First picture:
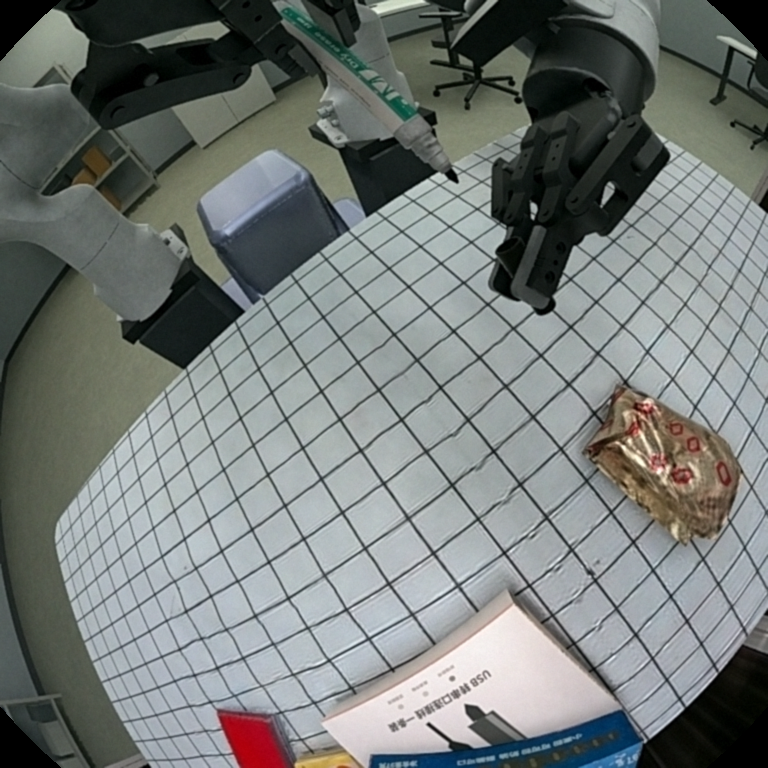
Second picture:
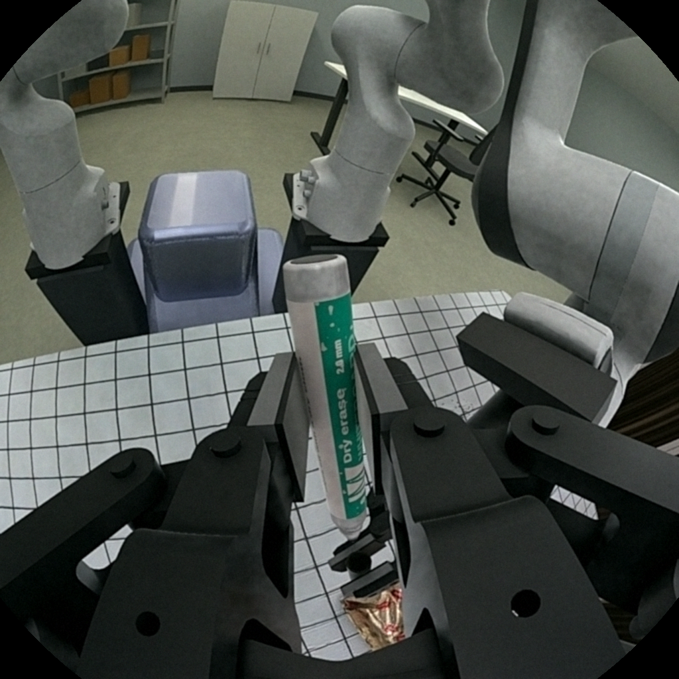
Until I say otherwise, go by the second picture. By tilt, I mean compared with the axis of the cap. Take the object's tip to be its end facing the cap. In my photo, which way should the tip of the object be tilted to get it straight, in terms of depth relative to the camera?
Away from the camera
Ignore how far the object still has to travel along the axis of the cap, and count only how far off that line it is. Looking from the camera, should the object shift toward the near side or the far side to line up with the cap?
Far side
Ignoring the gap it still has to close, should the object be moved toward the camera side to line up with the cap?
No
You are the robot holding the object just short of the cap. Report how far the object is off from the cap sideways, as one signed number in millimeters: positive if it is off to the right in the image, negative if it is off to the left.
-2.2 mm
